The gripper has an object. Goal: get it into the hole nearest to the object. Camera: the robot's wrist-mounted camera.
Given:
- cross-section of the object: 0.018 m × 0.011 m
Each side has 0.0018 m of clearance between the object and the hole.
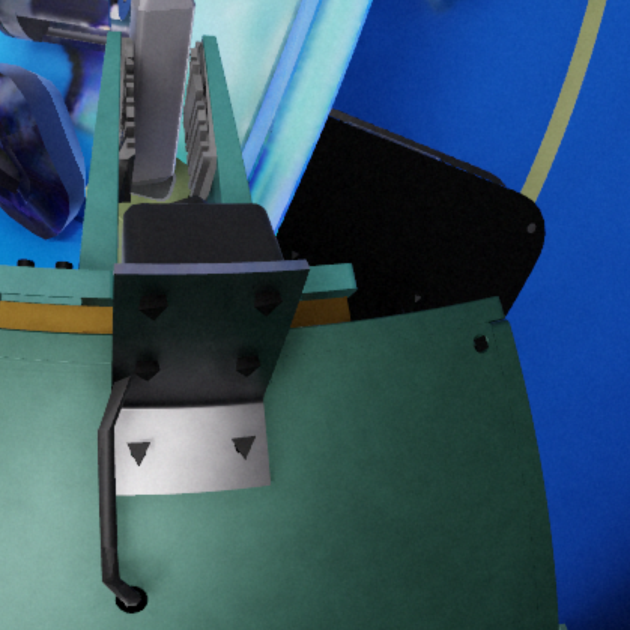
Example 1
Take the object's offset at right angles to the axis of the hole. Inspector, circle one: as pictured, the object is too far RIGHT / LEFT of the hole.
Right
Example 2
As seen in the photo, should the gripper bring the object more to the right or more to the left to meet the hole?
It should bring it more to the left.
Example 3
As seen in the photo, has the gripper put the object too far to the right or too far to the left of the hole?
It has put it too far to the right.
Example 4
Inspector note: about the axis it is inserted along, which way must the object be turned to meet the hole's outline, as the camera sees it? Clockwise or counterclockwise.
clockwise
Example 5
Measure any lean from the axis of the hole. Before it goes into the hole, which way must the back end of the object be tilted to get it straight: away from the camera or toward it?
The back end must be tilted 3° toward the camera.
